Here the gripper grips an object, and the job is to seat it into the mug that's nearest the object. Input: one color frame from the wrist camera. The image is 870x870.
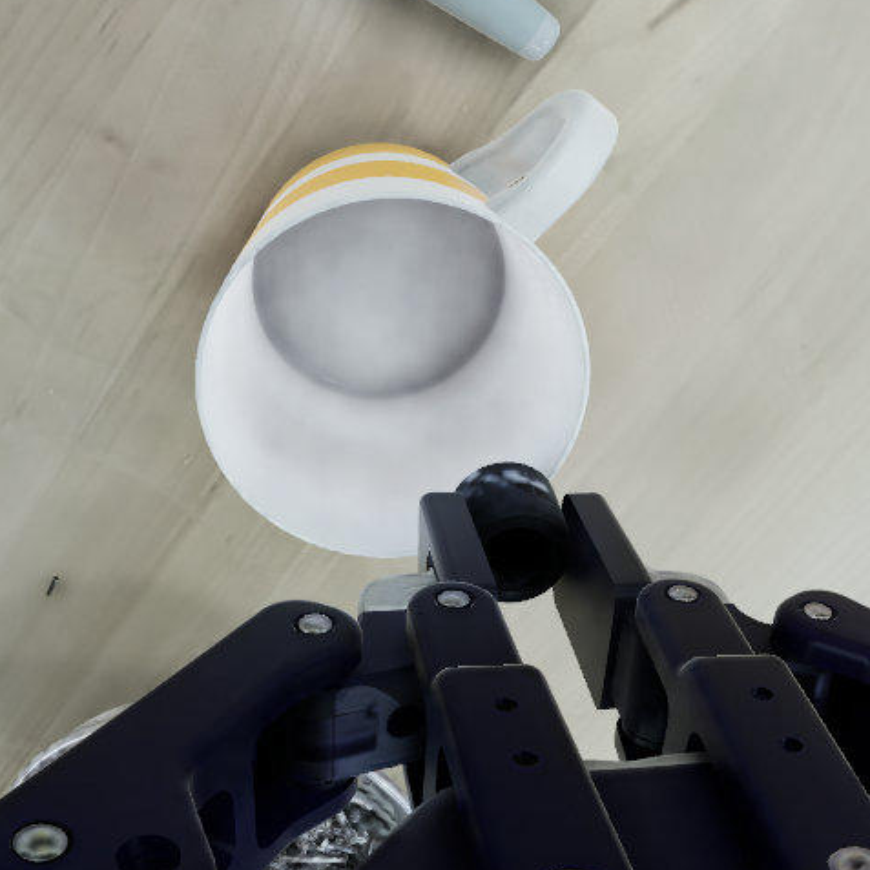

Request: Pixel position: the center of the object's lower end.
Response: (502, 509)
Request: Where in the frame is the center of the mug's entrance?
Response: (394, 389)
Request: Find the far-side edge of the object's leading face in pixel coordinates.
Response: (510, 554)
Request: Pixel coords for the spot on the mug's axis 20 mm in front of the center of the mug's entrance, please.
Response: (400, 438)
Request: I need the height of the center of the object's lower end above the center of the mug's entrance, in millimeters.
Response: 5.8 mm
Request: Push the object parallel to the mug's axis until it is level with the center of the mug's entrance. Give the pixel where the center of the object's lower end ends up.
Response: (498, 494)
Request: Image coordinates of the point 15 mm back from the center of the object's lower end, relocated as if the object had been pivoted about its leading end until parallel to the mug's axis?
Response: (514, 553)
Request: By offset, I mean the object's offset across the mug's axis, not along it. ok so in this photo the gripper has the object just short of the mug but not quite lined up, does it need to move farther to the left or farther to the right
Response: farther to the left
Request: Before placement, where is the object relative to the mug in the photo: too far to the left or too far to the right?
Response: It's too far to the right.
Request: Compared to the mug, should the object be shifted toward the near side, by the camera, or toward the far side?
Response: Toward the near side, 25.9 mm.
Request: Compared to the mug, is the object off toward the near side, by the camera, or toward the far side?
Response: Toward the far side, 25.9 mm.
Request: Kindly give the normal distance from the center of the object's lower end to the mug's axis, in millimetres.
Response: 29.8 mm
